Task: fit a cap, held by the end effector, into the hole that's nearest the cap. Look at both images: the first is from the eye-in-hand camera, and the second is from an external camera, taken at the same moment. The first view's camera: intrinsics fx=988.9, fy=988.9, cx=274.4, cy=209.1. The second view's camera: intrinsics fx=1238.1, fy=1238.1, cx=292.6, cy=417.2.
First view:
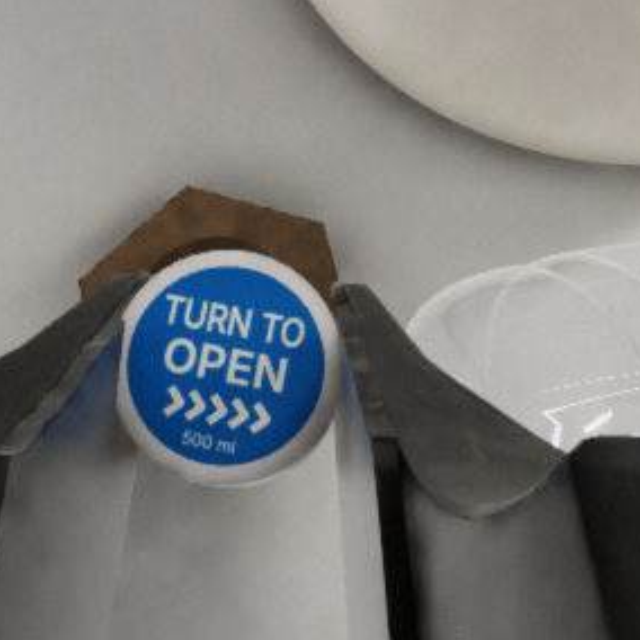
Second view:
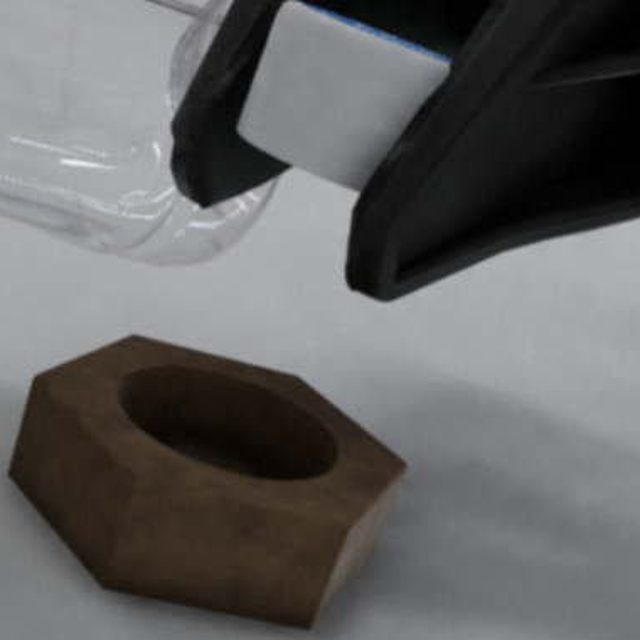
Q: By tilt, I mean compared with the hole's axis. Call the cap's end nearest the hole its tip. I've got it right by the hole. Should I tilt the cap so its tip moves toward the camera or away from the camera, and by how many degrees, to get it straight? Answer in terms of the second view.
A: Tip away from the camera, 3°
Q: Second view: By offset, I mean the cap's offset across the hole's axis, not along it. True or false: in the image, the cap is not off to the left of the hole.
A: True
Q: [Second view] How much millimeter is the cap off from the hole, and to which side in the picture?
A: 2.9 mm to the right
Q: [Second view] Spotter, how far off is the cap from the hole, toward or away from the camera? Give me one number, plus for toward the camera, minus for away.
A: -16.3 mm
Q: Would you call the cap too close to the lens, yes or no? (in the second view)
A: No
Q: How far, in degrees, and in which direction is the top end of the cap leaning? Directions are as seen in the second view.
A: 2° to the right
